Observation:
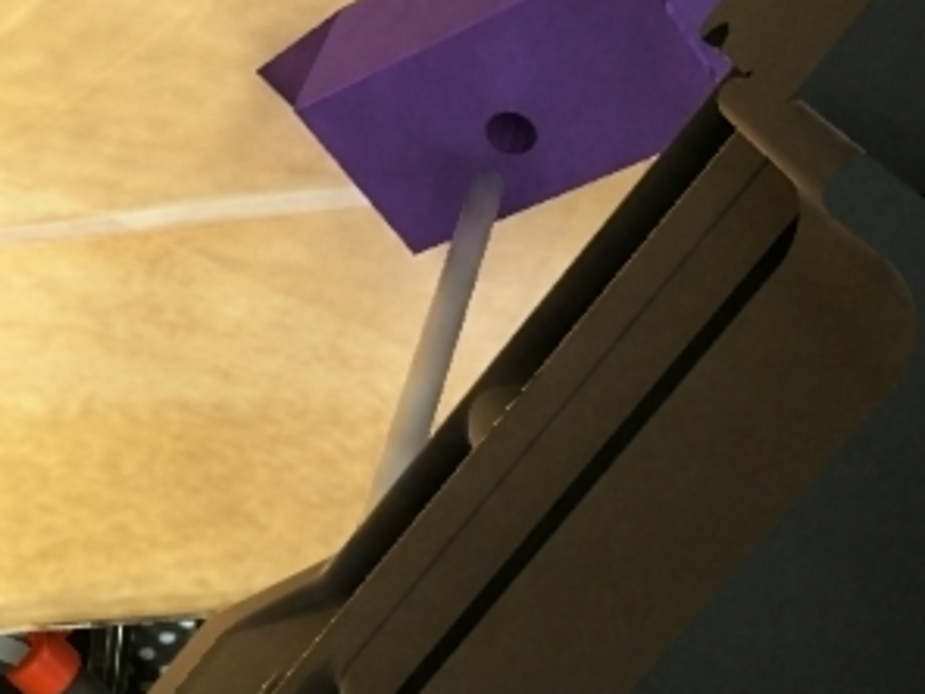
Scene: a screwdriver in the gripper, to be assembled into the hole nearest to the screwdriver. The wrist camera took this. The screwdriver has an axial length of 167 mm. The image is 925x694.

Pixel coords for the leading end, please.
x=489, y=180
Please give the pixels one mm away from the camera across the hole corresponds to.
5.6
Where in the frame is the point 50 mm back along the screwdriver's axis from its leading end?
x=410, y=435
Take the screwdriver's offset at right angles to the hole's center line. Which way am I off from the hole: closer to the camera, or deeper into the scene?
Deeper into the scene.
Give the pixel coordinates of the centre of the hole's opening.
x=511, y=133
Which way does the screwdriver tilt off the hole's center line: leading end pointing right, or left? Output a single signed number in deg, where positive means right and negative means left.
-0.3
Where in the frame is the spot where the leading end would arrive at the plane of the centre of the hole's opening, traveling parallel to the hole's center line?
x=493, y=167
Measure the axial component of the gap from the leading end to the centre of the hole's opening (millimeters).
3 mm
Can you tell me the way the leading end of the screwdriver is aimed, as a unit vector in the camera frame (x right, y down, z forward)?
[0.18, -0.60, 0.78]
